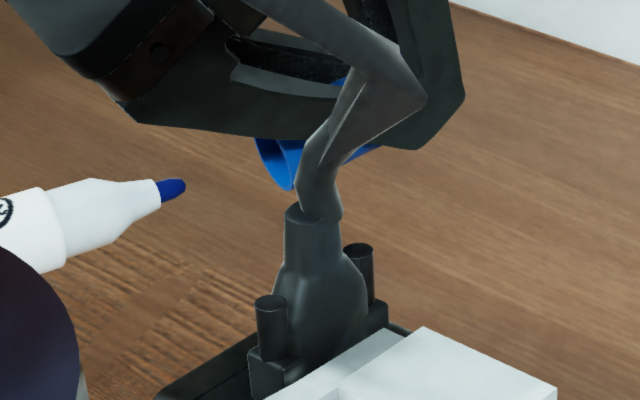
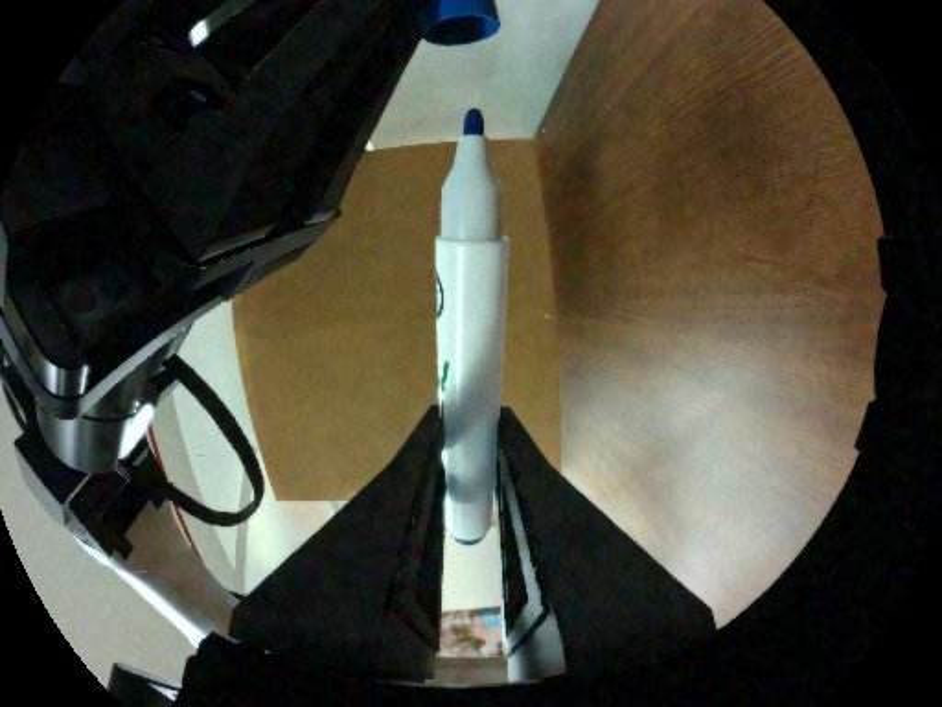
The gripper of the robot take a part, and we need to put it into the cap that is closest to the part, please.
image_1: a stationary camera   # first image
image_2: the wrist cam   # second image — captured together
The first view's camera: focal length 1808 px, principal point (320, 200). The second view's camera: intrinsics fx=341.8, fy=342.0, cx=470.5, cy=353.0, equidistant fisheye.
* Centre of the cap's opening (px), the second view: (461, 30)
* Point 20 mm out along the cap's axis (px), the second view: (476, 117)
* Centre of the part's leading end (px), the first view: (185, 184)
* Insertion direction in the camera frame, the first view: [0.86, -0.42, 0.30]
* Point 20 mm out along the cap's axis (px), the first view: (179, 199)
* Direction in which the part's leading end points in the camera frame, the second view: [0.01, -0.89, -0.45]
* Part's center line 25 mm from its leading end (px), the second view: (472, 224)

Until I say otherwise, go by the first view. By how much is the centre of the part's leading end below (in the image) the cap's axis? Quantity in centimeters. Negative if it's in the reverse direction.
-0.20

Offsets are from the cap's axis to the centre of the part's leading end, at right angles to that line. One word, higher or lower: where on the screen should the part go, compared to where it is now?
lower

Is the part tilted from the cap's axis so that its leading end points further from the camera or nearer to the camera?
Further
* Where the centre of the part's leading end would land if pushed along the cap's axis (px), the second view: (461, 37)

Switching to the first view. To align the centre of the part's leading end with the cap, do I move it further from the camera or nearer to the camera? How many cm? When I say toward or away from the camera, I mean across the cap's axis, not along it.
Nearer, 0.30 cm
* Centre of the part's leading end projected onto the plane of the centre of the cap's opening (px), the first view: (263, 147)
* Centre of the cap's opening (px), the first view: (271, 155)
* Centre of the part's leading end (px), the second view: (474, 107)

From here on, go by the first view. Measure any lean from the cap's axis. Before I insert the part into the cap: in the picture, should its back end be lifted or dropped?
Dropped

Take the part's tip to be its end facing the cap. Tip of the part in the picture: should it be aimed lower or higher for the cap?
higher
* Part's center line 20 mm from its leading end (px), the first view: (88, 214)
